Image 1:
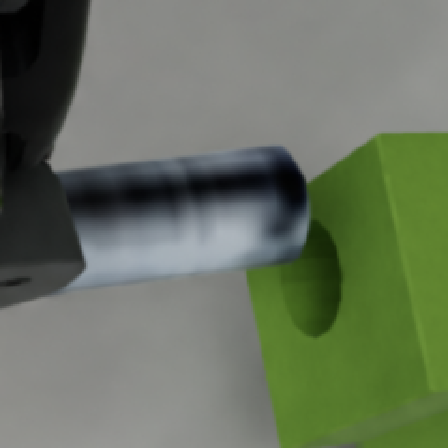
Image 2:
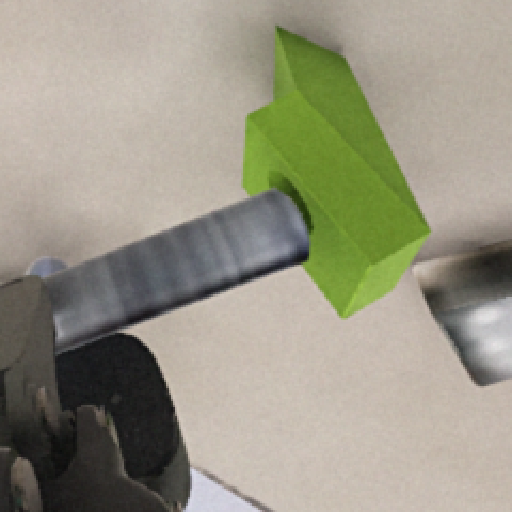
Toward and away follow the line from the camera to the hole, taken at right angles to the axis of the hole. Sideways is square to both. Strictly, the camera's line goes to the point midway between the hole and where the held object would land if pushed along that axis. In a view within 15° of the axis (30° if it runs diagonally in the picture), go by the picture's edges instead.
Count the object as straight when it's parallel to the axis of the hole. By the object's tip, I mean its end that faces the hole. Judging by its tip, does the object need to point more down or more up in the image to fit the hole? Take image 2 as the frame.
up

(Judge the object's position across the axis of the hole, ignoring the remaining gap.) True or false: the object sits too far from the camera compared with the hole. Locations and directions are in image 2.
False

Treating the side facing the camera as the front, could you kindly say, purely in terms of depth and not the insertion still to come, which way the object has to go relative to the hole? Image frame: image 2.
Toward the back

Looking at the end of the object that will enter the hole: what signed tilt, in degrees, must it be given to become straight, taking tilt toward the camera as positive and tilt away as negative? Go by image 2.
-4°

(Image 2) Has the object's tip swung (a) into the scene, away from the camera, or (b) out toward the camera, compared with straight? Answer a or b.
b

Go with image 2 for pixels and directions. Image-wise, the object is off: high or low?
Low

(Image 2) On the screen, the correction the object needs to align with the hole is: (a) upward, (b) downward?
(a) upward
